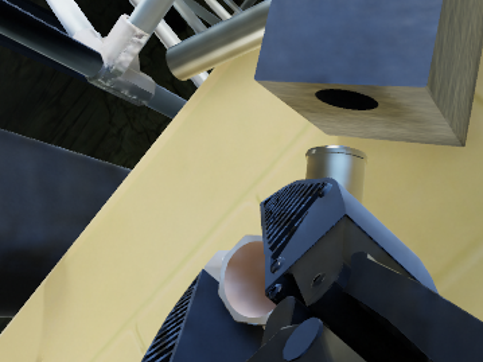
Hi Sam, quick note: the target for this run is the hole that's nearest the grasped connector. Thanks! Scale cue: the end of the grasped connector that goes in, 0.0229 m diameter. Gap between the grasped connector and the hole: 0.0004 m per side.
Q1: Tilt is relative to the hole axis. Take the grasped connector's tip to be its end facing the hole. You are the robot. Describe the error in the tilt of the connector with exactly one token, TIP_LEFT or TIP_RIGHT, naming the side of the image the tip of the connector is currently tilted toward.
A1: TIP_LEFT
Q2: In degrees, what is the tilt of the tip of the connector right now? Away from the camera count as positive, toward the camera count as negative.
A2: +5°
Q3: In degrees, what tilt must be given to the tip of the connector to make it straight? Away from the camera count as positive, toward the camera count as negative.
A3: -5°
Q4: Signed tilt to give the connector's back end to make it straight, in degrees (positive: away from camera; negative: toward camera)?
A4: +5°
